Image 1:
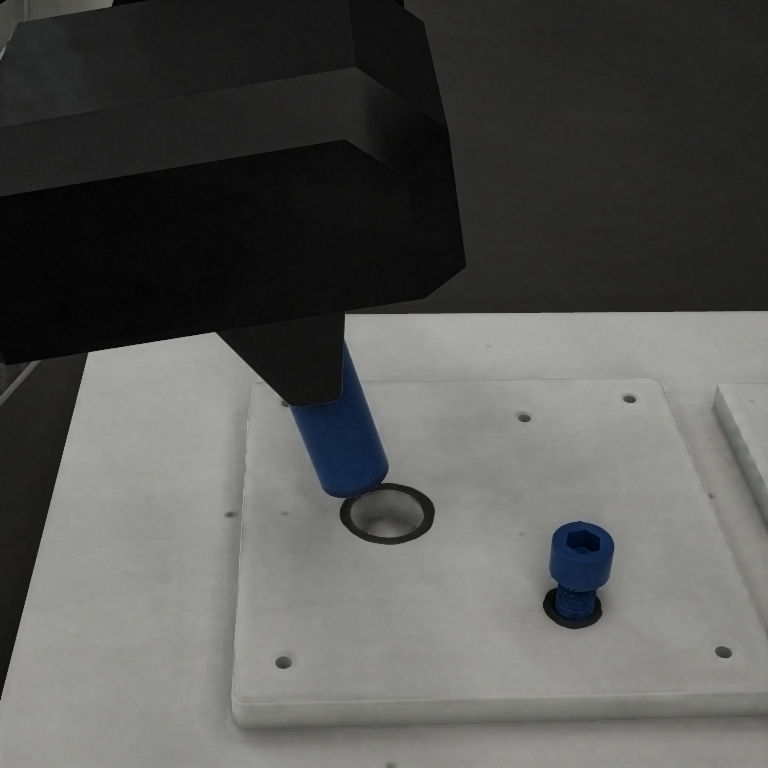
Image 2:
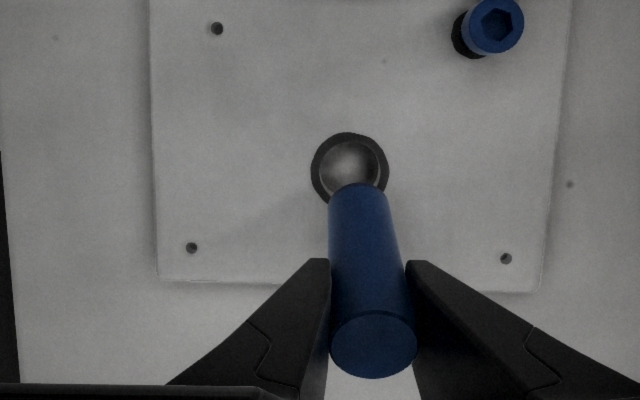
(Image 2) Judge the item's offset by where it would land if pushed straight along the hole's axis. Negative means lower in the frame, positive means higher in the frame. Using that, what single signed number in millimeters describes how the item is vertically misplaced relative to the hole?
-8 mm
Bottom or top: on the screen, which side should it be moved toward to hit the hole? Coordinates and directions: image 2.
top
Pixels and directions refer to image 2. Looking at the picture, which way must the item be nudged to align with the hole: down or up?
Up
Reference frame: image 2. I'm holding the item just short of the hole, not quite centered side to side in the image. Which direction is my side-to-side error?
Rightward.
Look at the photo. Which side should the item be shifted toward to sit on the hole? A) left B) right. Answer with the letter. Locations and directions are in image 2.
A
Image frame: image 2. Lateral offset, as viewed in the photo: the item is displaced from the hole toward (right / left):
Right
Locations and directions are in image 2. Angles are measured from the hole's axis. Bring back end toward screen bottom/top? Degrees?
Toward screen top, 17°
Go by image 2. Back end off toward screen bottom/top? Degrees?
Toward screen bottom, 17°
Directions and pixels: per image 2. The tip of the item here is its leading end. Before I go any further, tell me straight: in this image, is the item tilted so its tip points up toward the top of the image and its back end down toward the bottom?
Yes
